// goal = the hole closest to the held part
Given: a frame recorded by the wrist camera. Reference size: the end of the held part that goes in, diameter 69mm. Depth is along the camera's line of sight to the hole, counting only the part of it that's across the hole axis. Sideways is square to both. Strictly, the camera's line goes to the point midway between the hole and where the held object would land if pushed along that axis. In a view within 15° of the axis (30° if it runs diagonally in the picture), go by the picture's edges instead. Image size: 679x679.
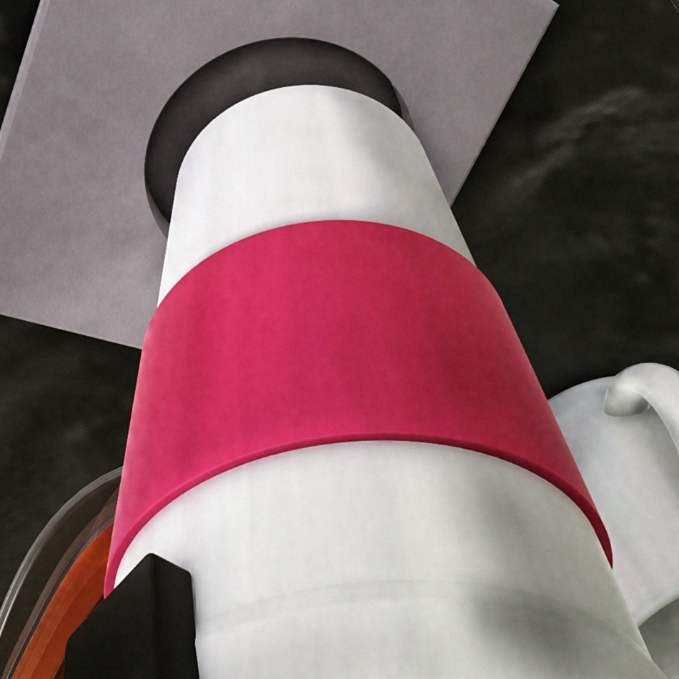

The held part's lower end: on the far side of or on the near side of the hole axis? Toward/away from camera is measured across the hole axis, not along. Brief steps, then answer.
Leading end at (302, 193), hole at (281, 170)
Gap along the axis ≈ 7.1 mm
Pushed straight in, it lands at (297, 181)
Its miss has a component of 16.1 px to the far side
Scale that way ≈ 3.24 px/mm
Offset = 16.1 / 3.24 = 5.0 mm
Answer: far side

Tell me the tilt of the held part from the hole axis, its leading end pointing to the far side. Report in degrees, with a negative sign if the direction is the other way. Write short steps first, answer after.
Leading end at (302, 193)
50 mm back along its center line: (319, 320)
If it were straight, that would be at (343, 293)
The difference has a component of 18.8 px to the far side
At about 3.62 px/mm, that's 18.8 / 3.62 = 5.2 mm
Its rear end leans asin(5.2 / 50) = 6° that way, so its leading end points to the near side
Answer: -6
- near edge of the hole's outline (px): (233, 48)
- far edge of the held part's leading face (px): (338, 281)
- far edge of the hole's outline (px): (324, 276)
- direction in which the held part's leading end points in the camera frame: [-0.01, -0.60, 0.80]
